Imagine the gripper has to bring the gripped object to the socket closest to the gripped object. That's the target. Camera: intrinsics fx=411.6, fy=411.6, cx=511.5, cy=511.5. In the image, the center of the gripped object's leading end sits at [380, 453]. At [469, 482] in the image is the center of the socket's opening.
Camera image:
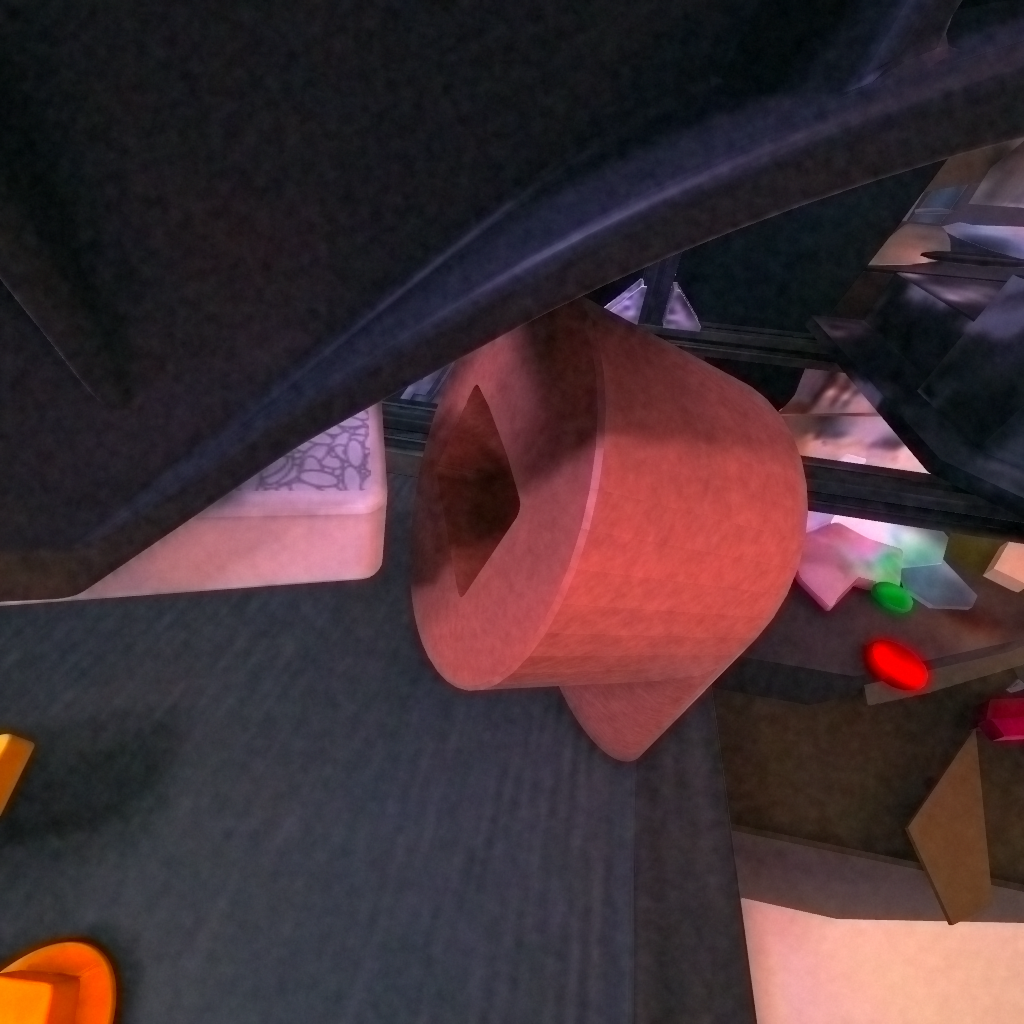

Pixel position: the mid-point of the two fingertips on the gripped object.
[91, 476]
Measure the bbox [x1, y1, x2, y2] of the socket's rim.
[435, 377, 525, 601]
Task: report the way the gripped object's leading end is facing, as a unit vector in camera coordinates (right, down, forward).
[0.94, -0.03, 0.35]
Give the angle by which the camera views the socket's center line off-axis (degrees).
68°
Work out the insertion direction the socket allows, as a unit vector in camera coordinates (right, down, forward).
[0.86, 0.16, 0.48]
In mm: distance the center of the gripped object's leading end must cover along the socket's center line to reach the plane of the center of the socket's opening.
16.9 mm
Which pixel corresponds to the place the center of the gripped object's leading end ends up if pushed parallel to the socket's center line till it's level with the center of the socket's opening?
[472, 474]
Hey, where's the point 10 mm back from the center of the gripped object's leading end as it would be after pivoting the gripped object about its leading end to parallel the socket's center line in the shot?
[315, 438]
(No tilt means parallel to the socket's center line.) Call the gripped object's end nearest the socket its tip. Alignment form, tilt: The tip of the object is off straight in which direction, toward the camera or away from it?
The tip is off straight by 7° toward the camera.
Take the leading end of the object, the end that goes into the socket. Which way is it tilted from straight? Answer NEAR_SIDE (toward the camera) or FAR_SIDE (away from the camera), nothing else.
NEAR_SIDE
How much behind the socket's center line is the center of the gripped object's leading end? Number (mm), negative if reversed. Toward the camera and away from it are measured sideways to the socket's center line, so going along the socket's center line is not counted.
-0.7
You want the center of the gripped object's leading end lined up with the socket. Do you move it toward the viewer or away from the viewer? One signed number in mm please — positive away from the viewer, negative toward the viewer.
0.7
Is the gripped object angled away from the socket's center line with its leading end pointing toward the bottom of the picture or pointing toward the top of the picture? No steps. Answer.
up
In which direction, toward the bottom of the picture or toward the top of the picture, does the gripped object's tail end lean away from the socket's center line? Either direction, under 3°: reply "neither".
down
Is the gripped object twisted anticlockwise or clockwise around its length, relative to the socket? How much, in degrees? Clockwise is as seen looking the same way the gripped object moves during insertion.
clockwise, 12°
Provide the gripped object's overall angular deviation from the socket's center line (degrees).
14°
